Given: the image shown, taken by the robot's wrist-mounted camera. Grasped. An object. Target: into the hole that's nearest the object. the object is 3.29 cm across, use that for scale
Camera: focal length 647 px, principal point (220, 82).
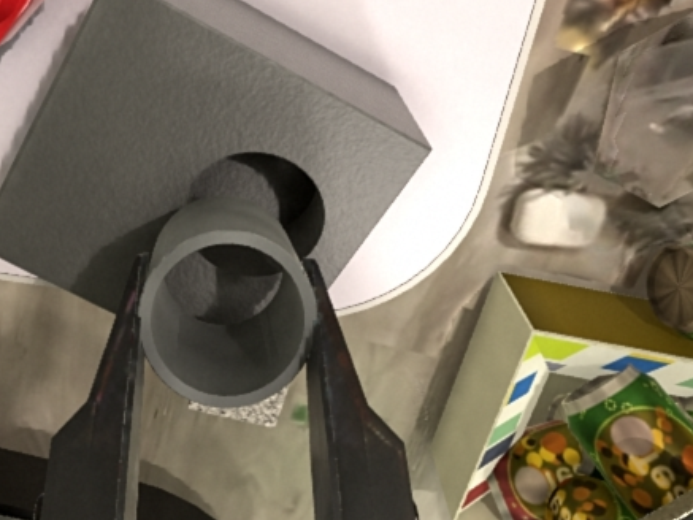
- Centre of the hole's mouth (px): (253, 216)
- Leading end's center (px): (222, 265)
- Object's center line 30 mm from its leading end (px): (227, 313)
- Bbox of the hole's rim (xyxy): [183, 151, 325, 276]
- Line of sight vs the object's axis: 17°
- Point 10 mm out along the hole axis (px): (253, 239)
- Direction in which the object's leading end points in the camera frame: [-0.02, -0.02, 1.00]
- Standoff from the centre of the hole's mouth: 5.8 mm
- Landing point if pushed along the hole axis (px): (224, 251)
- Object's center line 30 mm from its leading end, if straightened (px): (214, 358)
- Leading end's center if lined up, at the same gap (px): (253, 229)
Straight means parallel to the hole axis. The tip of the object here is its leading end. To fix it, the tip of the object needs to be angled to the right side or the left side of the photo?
It needs to be angled to the right side.
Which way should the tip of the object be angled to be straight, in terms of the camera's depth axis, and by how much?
Toward the camera, 18°
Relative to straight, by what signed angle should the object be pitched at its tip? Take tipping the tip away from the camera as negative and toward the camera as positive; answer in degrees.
+18°
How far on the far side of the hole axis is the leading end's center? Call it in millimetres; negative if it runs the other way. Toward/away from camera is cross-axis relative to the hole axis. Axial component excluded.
10.0
